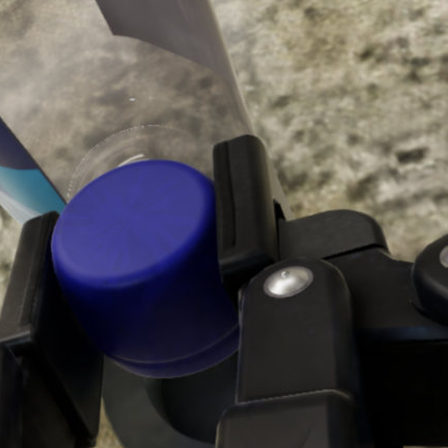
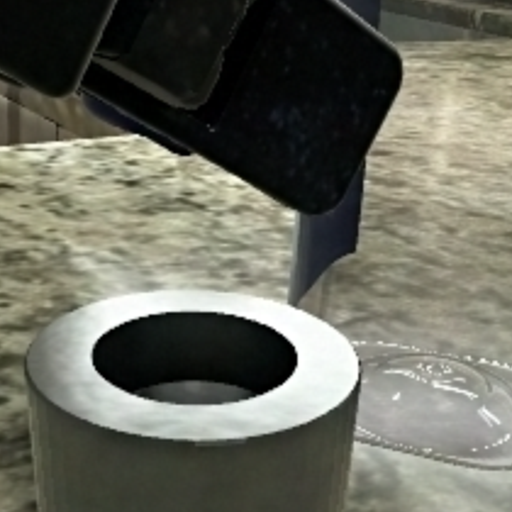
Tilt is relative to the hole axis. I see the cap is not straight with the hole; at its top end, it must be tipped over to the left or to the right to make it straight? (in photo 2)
It must be tipped to the left.

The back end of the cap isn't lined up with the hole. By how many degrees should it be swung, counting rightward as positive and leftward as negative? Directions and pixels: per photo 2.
-14°

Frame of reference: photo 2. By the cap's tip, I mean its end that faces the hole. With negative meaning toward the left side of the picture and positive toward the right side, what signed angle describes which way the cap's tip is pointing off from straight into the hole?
-14°

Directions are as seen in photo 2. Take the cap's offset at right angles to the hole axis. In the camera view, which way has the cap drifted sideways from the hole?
To the left

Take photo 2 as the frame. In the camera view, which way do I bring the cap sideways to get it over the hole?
To the right

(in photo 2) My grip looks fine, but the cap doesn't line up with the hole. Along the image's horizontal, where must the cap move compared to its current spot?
To the right of it.

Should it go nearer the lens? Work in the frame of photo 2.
No

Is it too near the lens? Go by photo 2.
Yes

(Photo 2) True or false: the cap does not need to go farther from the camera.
False

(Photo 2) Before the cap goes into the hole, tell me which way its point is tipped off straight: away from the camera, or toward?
Toward
